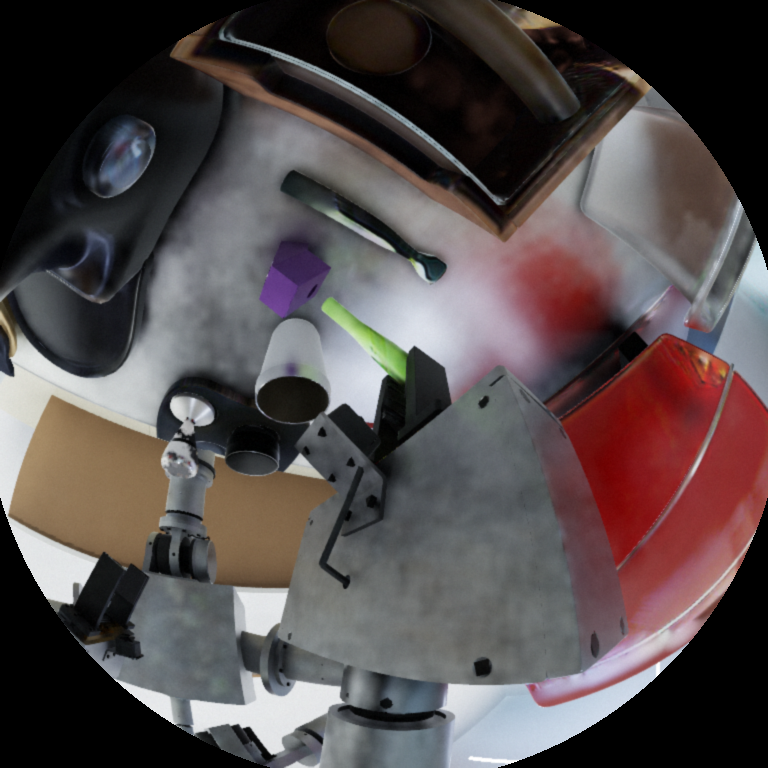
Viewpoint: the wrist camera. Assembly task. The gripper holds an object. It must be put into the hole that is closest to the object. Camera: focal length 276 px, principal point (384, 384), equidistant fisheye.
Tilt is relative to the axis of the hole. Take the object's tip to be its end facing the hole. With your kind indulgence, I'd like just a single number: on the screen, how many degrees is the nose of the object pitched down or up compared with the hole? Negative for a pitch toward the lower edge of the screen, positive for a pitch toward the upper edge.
+2°
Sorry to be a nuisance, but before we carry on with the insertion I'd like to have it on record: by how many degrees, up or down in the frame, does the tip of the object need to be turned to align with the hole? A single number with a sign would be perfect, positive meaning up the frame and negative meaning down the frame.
-2°
